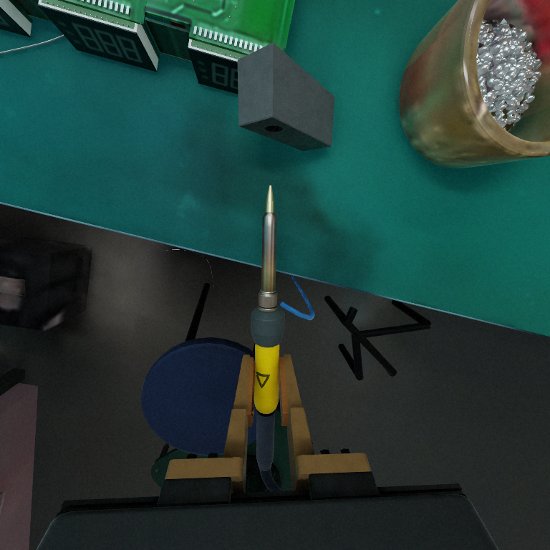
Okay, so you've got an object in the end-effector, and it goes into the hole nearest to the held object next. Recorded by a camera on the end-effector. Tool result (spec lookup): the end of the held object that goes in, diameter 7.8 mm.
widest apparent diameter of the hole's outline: 19 px
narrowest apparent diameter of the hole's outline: 6 px
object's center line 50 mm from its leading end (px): (268, 279)
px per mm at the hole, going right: 2.0
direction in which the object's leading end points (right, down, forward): [0.03, -0.97, -0.22]
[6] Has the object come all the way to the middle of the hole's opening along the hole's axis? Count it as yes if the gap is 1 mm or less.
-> no
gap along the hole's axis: 26.4 mm
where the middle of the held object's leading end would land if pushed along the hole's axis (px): (270, 127)
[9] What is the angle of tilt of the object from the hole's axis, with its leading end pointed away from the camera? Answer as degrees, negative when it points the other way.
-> 1.0
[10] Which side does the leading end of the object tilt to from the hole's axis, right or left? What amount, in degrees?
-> right, 0.8°
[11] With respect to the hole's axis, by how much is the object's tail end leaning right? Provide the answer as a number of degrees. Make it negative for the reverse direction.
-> -0.8
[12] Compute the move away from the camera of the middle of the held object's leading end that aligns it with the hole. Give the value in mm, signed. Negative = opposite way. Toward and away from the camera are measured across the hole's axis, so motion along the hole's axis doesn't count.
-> 2.2
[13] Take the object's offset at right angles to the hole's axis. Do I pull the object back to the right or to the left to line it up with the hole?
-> right
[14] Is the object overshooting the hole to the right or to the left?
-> left
